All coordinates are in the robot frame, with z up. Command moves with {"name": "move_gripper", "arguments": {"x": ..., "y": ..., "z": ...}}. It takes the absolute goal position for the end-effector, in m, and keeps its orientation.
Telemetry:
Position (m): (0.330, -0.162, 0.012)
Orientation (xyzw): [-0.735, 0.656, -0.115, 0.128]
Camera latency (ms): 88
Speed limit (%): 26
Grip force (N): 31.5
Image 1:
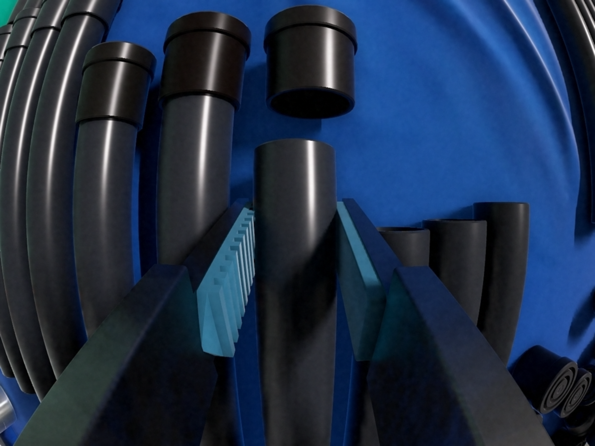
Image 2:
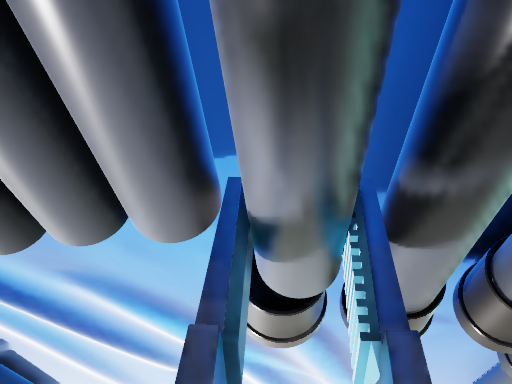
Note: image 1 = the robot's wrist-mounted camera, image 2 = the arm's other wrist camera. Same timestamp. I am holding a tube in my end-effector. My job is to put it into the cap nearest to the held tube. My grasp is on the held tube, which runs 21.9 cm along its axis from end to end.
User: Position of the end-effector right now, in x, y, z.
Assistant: (0.330, -0.162, 0.012)
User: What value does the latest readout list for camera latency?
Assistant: 88 ms
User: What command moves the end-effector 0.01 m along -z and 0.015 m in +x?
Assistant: {"name": "move_gripper", "arguments": {"x": 0.345, "y": -0.162, "z": 0.002}}
